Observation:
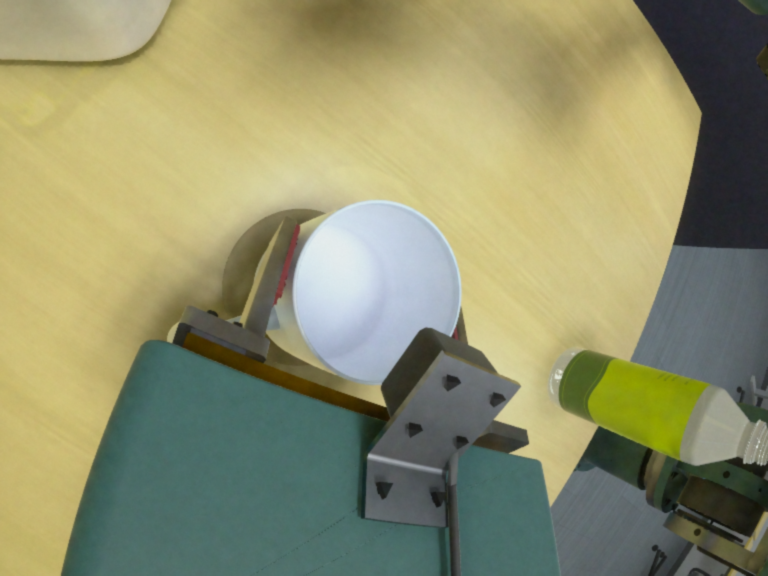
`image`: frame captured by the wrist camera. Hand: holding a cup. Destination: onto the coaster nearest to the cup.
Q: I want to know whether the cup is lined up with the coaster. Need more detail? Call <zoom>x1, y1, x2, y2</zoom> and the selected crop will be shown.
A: <zoom>180, 120, 470, 410</zoom>
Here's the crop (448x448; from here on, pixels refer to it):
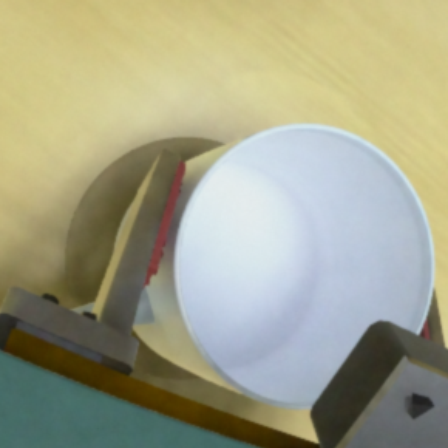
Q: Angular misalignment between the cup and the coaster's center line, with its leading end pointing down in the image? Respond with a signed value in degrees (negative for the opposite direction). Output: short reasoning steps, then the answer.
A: Leading end at (218, 265)
50 mm back along its center line: (261, 266)
If it were straight, that would be at (254, 281)
The difference has a component of 15.1 px up in the image
At about 3.04 px/mm, that's 15.1 / 3.04 = 5.0 mm
Its tail end leans asin(5.0 / 50) = 6° that way, so its leading end points down in the image
So: 6
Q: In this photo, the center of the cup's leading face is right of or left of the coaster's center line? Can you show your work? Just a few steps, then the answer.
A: Leading end at (218, 265), coaster at (188, 260)
Gap along the axis ≈ 6.9 mm
Pushed straight on, it lands at (214, 263)
Its miss has a component of 26.4 px right
Scale that way ≈ 2.37 px/mm
Offset = 26.4 / 2.37 = 11.1 mm
So: Right
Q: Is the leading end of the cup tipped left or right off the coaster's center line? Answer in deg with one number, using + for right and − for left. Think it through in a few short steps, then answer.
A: Leading end at (218, 265)
50 mm back along its center line: (261, 266)
If it were straight, that would be at (254, 281)
The difference has a component of 8.1 px right
At about 2.93 px/mm, that's 8.1 / 2.93 = 2.8 mm
Its tail end leans asin(2.8 / 50) = 3° that way, so its leading end points left
So: -3
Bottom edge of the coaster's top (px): (192, 380)
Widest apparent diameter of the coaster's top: 244 px
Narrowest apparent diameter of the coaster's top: 237 px
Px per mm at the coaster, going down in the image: 2.4
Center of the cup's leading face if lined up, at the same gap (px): (191, 262)
